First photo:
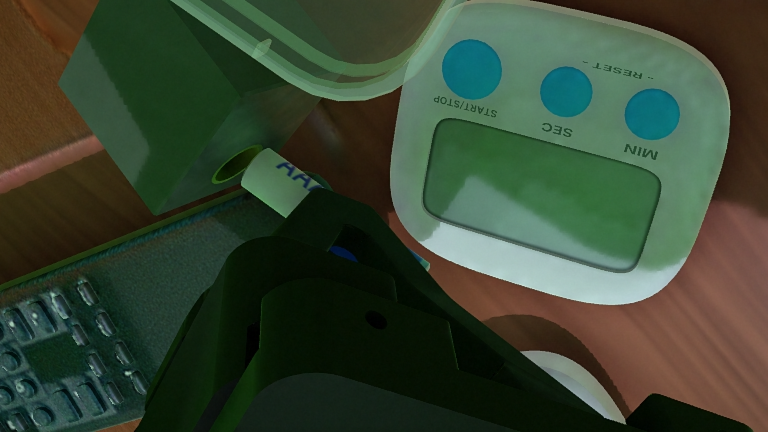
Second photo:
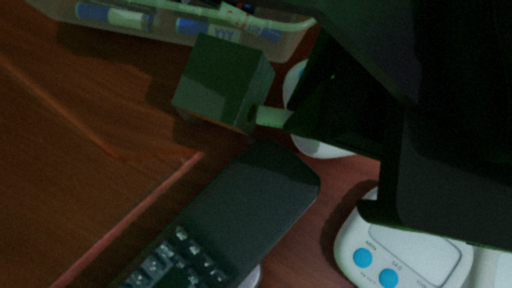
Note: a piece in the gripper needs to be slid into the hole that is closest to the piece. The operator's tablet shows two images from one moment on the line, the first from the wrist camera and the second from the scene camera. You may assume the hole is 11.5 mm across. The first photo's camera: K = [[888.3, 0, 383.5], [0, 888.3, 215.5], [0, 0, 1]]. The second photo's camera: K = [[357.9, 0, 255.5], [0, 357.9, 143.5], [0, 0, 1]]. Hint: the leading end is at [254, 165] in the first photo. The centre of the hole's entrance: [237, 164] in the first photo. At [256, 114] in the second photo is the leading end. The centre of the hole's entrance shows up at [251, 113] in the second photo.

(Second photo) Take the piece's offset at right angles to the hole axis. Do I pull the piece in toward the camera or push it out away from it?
Pull it in toward the camera, 3.2 mm.
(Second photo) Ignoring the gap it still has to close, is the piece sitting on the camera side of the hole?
No
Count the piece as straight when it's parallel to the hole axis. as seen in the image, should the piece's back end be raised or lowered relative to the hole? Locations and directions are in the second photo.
it should be lowered.
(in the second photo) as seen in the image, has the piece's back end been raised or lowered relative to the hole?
it's been raised.
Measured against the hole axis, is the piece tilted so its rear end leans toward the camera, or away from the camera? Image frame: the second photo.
Away
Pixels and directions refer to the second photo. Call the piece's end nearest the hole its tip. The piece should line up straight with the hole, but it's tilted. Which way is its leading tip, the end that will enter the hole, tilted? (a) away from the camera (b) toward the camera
b
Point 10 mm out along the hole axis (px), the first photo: [264, 199]
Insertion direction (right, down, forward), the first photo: [-0.61, -0.78, 0.15]
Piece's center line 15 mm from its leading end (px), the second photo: [284, 119]
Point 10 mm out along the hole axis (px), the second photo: [268, 119]
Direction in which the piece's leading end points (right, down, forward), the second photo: [-0.98, -0.17, 0.06]
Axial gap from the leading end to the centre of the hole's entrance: 2.0 mm
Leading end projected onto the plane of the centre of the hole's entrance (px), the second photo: [253, 113]
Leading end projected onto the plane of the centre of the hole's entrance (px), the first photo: [248, 158]
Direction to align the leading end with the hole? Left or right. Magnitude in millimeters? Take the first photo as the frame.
Left, 2.7 mm
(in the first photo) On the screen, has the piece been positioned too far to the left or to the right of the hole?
It has been positioned too far to the right.
